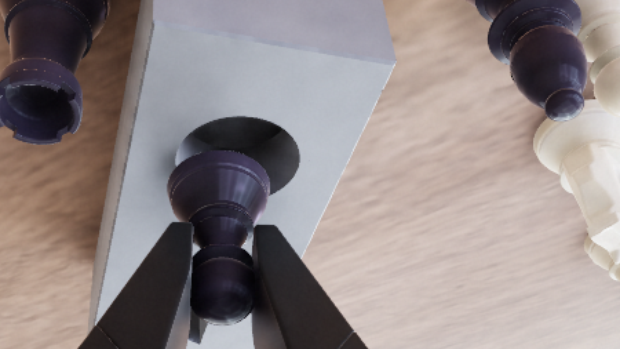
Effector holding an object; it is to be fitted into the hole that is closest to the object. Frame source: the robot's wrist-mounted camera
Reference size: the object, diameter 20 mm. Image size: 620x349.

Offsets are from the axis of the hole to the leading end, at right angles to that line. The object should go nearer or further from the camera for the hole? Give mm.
Nearer, 3.3 mm.

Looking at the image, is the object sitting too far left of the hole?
Yes

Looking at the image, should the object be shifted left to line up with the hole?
No

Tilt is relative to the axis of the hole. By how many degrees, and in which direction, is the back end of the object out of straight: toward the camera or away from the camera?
4°, toward the camera

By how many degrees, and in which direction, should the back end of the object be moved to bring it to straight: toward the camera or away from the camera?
4°, away from the camera

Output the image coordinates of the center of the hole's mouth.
(238, 161)

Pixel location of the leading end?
(218, 187)

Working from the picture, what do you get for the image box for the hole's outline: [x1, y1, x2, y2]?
[176, 116, 300, 202]

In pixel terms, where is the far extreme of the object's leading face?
(220, 223)

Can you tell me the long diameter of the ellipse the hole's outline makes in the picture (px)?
124 px

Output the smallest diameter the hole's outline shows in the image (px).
86 px

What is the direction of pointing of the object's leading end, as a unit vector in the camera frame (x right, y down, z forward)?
[-0.05, -0.73, 0.68]

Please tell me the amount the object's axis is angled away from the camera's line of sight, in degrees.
44°

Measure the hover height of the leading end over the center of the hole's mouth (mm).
3.7 mm

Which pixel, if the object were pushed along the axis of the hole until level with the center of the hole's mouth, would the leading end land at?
(218, 174)
